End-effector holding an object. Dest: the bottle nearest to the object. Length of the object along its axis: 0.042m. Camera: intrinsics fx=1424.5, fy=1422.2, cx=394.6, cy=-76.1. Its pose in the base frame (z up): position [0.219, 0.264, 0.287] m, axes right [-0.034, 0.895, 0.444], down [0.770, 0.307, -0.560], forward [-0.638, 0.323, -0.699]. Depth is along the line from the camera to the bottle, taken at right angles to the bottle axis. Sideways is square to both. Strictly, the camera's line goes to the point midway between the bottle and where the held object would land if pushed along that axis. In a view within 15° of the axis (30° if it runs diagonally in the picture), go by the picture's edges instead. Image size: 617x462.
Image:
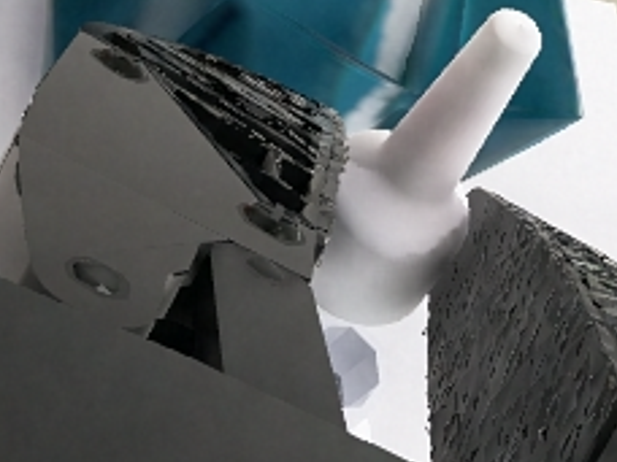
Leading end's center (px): (350, 261)
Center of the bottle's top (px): (341, 366)
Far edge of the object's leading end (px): (394, 227)
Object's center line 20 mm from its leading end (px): (424, 158)
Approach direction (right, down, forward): [-0.44, 0.56, 0.70]
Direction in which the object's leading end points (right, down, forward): [-0.44, 0.71, 0.54]
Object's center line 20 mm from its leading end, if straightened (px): (425, 190)
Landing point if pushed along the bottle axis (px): (275, 331)
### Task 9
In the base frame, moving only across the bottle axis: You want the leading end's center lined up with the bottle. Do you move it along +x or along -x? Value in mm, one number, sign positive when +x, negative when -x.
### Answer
2.7
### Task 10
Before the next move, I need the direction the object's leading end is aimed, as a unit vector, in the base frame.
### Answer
[0.22, 0.00, -0.98]
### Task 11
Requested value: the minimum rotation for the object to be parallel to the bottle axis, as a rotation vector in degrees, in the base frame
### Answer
[0, 13, 0]
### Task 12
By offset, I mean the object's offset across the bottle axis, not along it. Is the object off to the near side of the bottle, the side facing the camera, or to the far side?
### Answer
near
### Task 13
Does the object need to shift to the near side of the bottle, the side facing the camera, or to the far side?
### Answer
far
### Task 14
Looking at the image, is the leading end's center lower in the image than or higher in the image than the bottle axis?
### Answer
Higher
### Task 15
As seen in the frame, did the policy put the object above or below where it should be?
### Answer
Above
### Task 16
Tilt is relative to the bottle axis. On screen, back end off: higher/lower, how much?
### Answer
Higher, 8.4°
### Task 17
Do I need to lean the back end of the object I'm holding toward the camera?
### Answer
Yes.
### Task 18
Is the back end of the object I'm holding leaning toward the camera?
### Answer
No.
